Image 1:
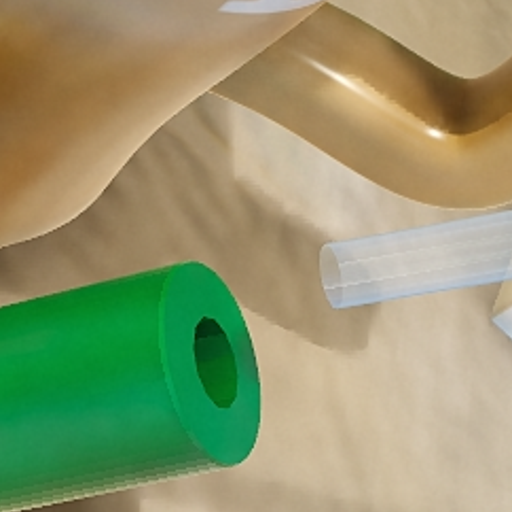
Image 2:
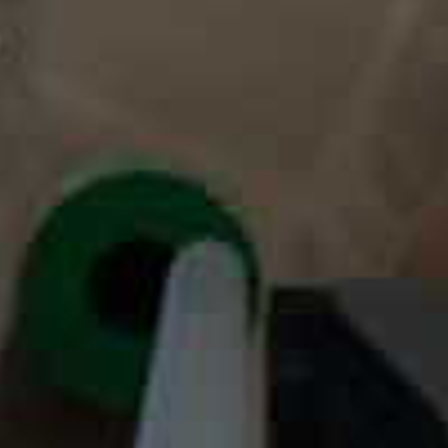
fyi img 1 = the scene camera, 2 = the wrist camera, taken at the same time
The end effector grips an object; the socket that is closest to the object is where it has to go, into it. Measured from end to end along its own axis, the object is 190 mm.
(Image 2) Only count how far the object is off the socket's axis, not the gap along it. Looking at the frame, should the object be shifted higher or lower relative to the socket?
Lower
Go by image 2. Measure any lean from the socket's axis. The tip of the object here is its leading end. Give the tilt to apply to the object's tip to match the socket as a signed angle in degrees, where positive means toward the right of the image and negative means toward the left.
-3.1°
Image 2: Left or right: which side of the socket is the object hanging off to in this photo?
right
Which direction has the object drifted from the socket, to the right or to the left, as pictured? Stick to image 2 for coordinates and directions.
It has drifted to the right.
